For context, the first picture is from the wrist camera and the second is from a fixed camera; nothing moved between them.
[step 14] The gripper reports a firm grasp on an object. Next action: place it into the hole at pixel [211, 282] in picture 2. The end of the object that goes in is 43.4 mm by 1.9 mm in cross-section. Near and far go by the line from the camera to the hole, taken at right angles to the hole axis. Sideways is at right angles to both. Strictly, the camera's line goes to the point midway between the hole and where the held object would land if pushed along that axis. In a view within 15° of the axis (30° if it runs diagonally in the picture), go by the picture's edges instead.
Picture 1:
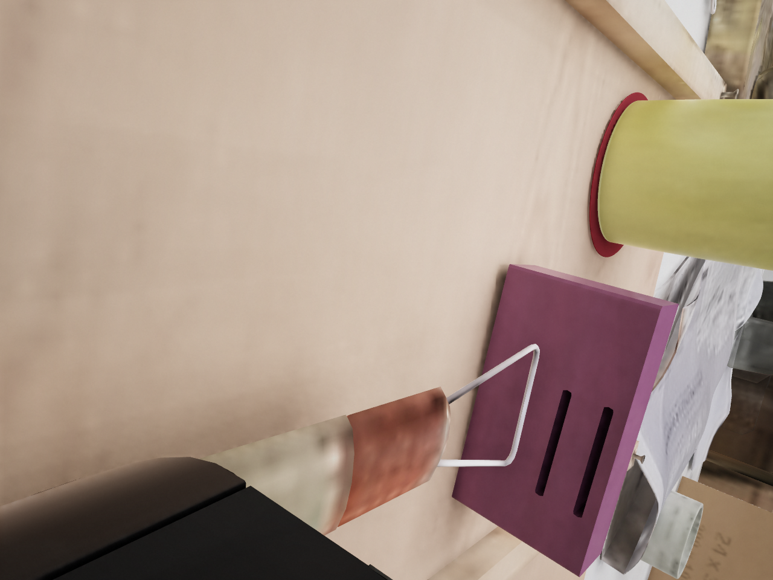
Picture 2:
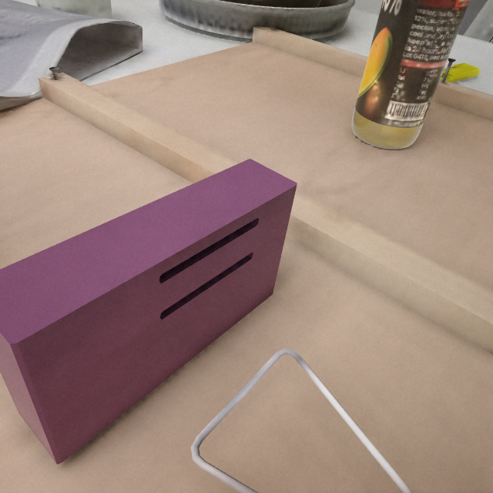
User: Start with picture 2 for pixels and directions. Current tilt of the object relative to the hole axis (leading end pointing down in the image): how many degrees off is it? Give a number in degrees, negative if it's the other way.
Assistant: 2

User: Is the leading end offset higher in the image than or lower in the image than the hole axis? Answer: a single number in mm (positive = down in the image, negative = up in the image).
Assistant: 20.0

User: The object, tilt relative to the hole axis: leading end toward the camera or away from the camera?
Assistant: Toward

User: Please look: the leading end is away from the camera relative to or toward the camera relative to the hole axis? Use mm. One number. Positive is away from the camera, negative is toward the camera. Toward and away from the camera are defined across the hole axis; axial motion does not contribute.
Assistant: -12.1

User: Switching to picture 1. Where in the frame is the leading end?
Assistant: [526, 403]

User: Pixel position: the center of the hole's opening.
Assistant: [552, 443]

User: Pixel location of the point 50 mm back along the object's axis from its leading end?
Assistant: [436, 442]

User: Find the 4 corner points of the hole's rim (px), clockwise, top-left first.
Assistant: [563, 388], [572, 392], [542, 497], [534, 492]

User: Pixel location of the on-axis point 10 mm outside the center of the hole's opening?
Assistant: [541, 450]

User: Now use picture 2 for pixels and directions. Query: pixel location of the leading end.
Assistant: [239, 390]

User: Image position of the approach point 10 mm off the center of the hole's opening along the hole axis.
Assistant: [232, 298]

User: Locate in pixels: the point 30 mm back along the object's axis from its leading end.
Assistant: [332, 466]

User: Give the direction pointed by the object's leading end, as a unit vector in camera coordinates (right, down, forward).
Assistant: [-0.77, -0.48, 0.41]

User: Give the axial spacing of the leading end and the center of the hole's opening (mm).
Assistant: 34.5 mm

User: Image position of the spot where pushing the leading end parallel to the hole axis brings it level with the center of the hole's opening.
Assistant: [158, 319]

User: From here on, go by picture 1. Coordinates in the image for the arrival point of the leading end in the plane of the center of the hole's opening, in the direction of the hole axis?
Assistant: [566, 387]
